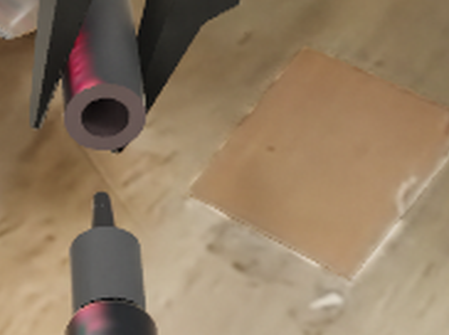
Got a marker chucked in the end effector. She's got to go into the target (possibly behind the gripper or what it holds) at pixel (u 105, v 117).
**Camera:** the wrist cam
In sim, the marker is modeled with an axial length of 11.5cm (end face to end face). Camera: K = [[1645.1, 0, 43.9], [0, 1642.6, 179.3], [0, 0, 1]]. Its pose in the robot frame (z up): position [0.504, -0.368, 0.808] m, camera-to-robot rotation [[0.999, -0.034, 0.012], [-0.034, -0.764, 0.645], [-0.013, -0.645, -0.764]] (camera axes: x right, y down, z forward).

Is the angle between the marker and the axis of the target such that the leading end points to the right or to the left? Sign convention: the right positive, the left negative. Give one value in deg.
1

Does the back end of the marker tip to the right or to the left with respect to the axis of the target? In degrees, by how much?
1° left

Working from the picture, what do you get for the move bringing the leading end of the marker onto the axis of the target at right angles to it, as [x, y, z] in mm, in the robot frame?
[2.6, -1.4, -6.8]

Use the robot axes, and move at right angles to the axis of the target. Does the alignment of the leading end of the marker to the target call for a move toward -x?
no

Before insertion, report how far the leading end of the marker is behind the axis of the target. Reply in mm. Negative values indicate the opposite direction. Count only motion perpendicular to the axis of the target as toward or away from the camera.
-7.1

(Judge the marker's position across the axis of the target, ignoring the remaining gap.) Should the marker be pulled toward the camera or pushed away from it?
pushed

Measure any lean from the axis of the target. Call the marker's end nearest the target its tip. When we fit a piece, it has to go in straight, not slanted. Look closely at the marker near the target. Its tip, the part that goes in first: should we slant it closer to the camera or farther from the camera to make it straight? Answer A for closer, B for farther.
B

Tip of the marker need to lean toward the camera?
No

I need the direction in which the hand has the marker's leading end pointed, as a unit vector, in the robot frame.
[0.01, 1.00, -0.08]

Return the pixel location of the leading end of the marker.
(101, 196)

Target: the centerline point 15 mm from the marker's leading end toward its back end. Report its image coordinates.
(105, 262)

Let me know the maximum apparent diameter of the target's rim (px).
49

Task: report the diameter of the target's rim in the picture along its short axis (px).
39

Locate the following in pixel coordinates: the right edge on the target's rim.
(129, 115)

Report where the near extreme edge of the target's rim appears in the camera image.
(103, 97)

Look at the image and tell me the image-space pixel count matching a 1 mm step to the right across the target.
5.4

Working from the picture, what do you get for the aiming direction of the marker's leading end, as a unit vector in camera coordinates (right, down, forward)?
[-0.02, -0.71, 0.71]

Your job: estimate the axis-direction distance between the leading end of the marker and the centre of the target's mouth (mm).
31.8

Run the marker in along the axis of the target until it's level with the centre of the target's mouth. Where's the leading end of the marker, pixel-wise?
(91, 87)

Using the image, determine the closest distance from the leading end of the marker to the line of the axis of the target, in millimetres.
7.4
